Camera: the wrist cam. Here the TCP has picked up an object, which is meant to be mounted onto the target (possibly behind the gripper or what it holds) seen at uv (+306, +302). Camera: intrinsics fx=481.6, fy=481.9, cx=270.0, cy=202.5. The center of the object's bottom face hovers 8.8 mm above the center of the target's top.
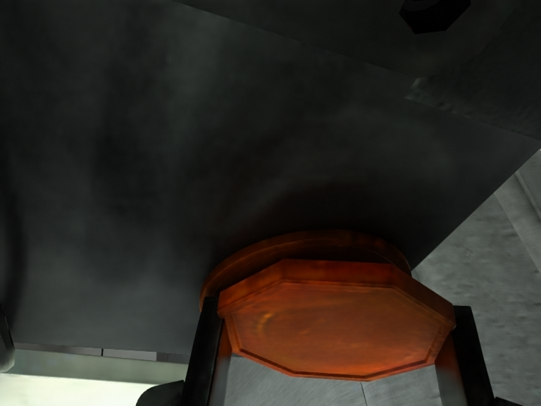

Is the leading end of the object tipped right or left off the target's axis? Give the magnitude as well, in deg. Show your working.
Leading end at [332, 317]
10 mm back along its center line: [332, 350]
If it were straight, that would be at [339, 349]
The difference has a component of 6.4 px left
At about 3.54 px/mm, that's 6.4 / 3.54 = 1.8 mm
Its back end leans asin(1.8 / 10) = 10° that way, so its leading end points right
Answer: 10° right

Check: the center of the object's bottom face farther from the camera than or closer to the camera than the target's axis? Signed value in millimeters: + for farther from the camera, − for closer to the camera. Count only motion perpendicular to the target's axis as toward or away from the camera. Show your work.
Leading end at [332, 317], target at [306, 302]
Gap along the axis ≈ 8.8 mm
Pushed straight on, it lands at [327, 291]
Its miss has a component of 7.0 px closer to the camera
Scale that way ≈ 1.59 px/mm
Offset = 7.0 / 1.59 = 4.4 mm
Answer: -4.4

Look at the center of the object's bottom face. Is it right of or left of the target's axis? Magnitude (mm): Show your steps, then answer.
Leading end at [332, 317], target at [306, 302]
Gap along the axis ≈ 8.8 mm
Pushed straight on, it lands at [327, 291]
Its miss has a component of 22.2 px right
Scale that way ≈ 3.2 px/mm
Offset = 22.2 / 3.2 = 6.9 mm
Answer: 6.9 mm right

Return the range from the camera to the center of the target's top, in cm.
15.6 cm

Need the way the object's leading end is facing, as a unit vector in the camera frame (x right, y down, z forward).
[0.08, -0.77, 0.63]

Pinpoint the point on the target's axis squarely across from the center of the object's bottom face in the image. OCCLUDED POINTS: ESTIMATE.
[310, 328]
